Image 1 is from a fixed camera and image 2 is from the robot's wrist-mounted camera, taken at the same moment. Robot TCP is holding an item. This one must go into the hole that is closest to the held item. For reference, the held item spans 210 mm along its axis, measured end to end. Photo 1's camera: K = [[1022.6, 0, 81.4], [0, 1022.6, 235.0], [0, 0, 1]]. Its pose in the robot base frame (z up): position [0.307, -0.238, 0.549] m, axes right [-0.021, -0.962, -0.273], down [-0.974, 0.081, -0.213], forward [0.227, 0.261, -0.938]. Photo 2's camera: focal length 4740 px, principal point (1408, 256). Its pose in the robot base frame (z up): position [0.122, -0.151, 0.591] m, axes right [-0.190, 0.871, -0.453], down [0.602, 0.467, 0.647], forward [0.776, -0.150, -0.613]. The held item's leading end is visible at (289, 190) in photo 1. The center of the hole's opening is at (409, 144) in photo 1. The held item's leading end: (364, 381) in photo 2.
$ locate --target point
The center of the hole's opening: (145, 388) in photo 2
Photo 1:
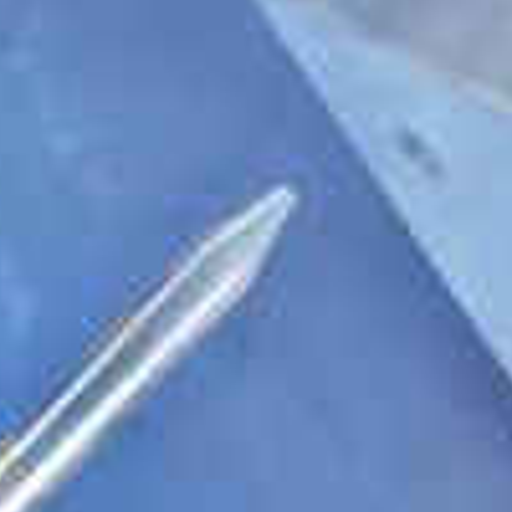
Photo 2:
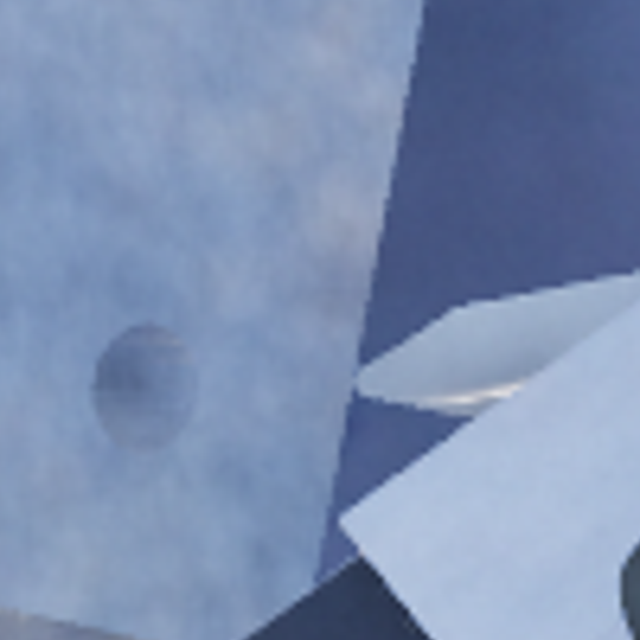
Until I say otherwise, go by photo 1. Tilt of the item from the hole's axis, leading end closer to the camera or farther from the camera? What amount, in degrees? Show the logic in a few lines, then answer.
If it were straight, the item would be seen about 83° from end-on
It's seen about 89° from end-on
Its back end leans 89 - 83 = 6° farther from the camera, so its leading end points closer to the camera
Answer: 6° closer

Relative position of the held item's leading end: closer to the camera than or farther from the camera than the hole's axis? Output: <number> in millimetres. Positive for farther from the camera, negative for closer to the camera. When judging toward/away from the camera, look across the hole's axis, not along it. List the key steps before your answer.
Photo 1: leading end at (289, 190), hole at (409, 144)
Photo 2: leading end at (364, 381), hole at (145, 388)
Let g be the gap along the axis, d the offset away from photo 1's camera, and s the offset downward in photo 1
s ≈ -3.5 mm
In photo 1 it looks 9.1 mm out along the axis: 0.98 g + 0.22 d + 0.01 s = 9.1
In photo 2 it looks 11.1 mm out along the axis: 0.62 g + 0.69 d - 0.38 s = 11.1
Solving: g = 7.7 mm, d = 7.2 mm
Answer: +7.2
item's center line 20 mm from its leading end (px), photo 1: (121, 364)
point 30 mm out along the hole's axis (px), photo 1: (104, 416)
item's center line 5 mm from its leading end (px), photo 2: (433, 371)
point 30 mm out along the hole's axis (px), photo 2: (543, 393)
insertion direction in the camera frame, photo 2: [-0.80, 0.01, 0.60]
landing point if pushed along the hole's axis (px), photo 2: (268, 381)
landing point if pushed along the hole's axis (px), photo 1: (361, 125)

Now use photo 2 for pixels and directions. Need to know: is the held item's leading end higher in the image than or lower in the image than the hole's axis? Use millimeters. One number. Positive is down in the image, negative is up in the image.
-0.5

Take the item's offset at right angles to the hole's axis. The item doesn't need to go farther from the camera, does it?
No, it doesn't.

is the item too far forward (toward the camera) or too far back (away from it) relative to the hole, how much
too far back, 8.0 mm
